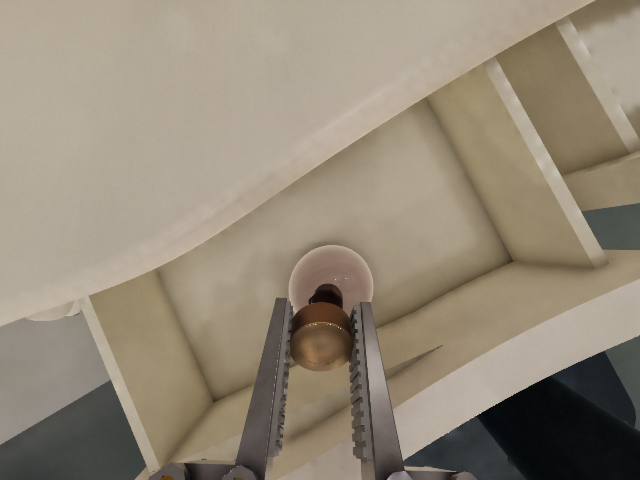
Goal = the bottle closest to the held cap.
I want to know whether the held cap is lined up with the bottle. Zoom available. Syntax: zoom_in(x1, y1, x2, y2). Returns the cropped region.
zoom_in(290, 250, 410, 370)
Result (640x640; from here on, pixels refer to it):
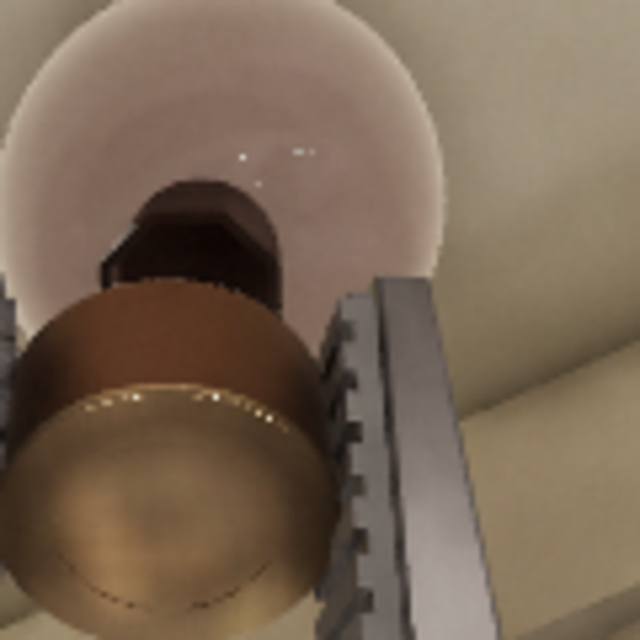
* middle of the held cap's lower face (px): (166, 404)
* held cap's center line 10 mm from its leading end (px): (166, 487)
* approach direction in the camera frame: [0.09, 0.02, 1.00]
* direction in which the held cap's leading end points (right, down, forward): [0.00, -0.40, 0.92]
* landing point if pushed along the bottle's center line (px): (193, 299)
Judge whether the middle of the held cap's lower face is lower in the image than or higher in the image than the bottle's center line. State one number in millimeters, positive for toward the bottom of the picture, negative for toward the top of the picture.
-0.4
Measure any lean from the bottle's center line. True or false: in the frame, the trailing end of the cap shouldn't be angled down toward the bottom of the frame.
True
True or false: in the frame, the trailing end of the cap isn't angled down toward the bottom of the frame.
False
